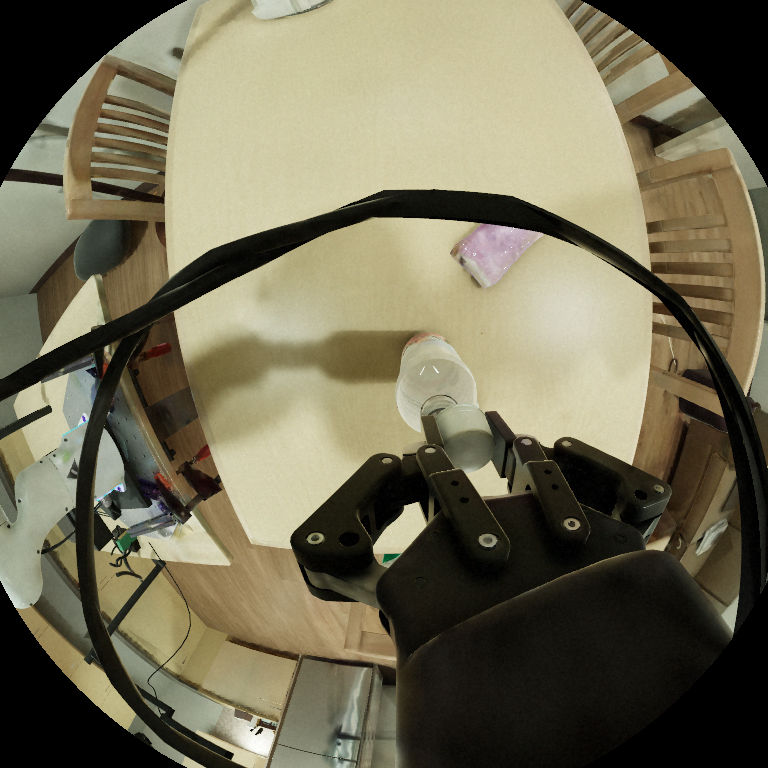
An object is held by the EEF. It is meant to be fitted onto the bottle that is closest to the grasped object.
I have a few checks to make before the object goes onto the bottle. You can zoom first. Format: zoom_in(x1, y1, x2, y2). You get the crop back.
zoom_in(400, 350, 530, 480)
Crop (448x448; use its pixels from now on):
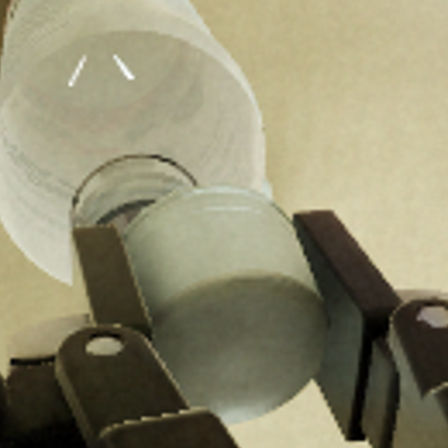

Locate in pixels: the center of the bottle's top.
x=147, y=264

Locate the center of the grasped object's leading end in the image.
x=204, y=263

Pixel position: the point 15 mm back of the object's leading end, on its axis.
x=222, y=321

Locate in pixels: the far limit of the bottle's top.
x=164, y=325

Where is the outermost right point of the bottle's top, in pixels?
x=216, y=246

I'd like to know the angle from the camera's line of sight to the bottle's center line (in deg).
26°

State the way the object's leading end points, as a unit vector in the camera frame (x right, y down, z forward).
[0.01, -0.48, 0.88]

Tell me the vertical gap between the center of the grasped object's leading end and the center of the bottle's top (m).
0.0098 m

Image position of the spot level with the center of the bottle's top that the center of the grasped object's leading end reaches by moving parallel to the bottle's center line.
x=196, y=239

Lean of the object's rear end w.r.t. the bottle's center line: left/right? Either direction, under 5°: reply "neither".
neither

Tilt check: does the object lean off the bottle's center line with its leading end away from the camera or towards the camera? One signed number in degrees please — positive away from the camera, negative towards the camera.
-13

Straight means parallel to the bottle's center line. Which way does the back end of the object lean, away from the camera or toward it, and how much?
Away from the camera, 13 degrees.

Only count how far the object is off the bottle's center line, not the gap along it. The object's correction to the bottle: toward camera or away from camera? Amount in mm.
Away from camera, 2.2 mm.
